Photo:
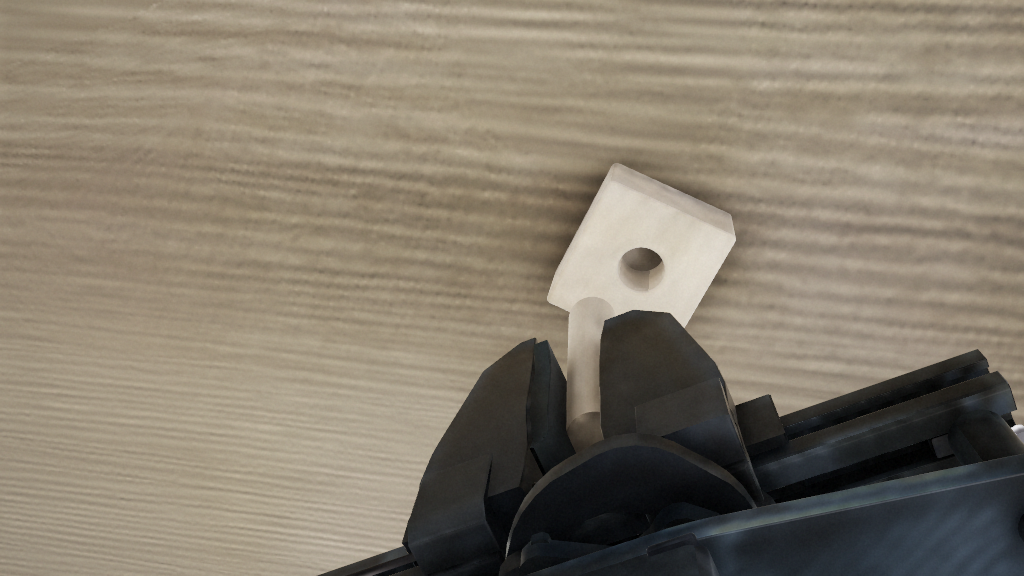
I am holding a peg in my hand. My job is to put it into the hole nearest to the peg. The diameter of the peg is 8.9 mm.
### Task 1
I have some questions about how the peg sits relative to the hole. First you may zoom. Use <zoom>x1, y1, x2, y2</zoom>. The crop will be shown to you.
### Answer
<zoom>530, 190, 730, 390</zoom>
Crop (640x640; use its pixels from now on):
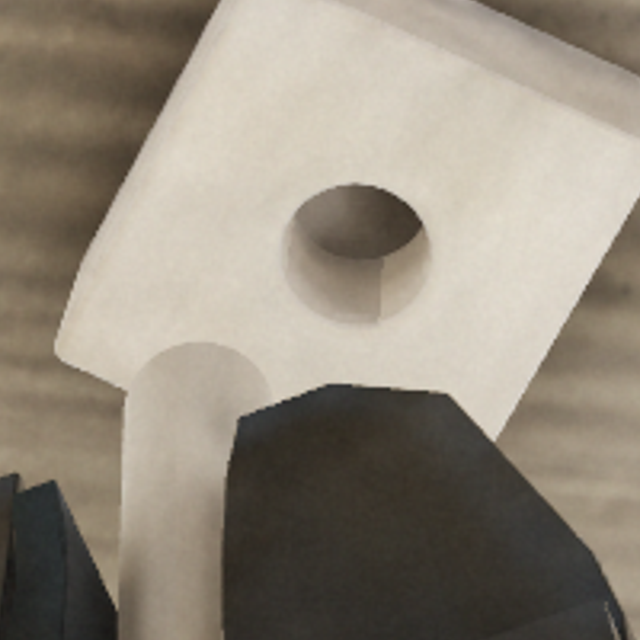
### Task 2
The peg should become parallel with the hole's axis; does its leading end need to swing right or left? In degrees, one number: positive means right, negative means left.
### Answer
5
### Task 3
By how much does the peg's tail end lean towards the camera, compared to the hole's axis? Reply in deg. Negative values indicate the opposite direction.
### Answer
0
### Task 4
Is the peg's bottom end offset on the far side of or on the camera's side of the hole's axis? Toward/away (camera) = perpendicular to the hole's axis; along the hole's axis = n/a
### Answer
Far side
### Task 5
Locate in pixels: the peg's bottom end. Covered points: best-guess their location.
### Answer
(199, 407)
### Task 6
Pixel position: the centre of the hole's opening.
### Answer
(355, 258)
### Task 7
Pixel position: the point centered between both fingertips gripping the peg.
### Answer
(217, 614)
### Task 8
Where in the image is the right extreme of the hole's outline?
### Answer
(431, 269)
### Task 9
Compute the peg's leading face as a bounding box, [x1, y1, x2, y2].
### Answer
[124, 337, 274, 475]
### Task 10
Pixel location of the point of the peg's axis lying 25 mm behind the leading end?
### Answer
(203, 590)
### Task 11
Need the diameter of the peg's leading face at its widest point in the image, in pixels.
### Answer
151 px
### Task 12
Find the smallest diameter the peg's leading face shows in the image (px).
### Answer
138 px
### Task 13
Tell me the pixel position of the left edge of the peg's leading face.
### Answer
(124, 398)
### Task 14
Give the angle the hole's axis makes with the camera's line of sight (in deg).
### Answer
19°
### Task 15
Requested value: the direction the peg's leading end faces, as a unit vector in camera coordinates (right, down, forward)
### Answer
[0.07, -0.36, 0.93]
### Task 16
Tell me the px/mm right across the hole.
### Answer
15.5
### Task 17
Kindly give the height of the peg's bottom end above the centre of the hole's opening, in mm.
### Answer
20 mm
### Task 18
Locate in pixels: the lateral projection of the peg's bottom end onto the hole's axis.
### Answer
(345, 369)
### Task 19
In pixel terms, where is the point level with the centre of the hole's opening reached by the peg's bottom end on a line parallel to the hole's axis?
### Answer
(222, 293)
